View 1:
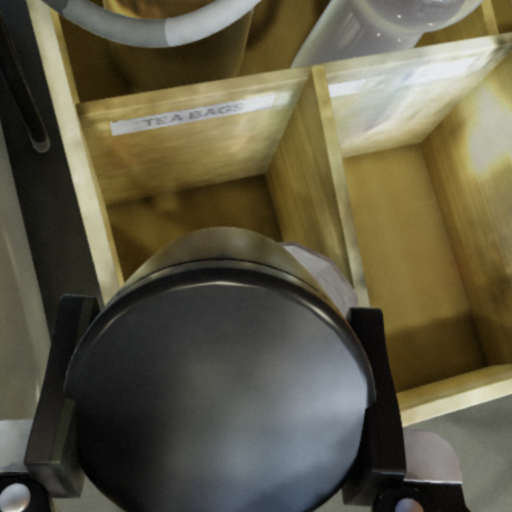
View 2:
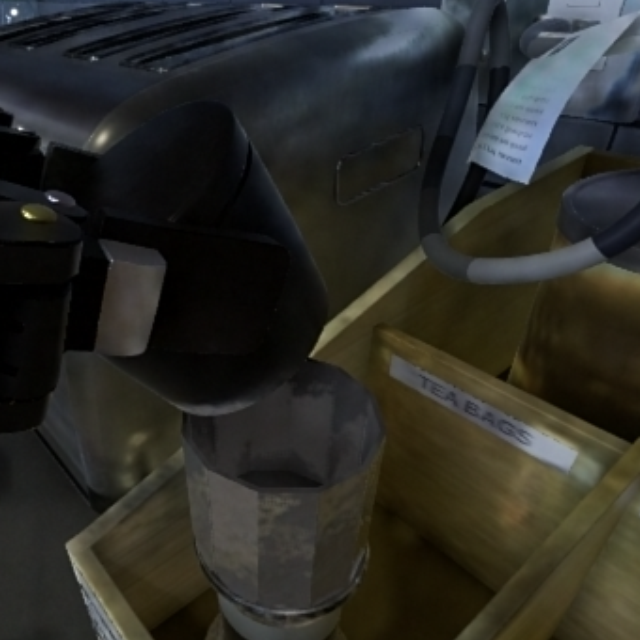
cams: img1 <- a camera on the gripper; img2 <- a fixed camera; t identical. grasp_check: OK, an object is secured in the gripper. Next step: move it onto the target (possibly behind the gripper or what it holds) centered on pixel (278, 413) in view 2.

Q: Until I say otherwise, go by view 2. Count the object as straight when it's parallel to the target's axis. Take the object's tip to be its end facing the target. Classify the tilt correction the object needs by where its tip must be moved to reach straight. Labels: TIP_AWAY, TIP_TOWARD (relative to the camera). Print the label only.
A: TIP_TOWARD
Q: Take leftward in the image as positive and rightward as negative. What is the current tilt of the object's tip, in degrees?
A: -29°
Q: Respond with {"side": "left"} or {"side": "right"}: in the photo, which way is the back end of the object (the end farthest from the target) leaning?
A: {"side": "left"}
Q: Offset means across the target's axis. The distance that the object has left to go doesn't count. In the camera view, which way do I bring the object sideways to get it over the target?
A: To the right
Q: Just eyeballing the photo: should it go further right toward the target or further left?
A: It should go further right.
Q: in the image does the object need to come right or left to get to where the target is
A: right
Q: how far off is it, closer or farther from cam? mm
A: farther, 16.3 mm
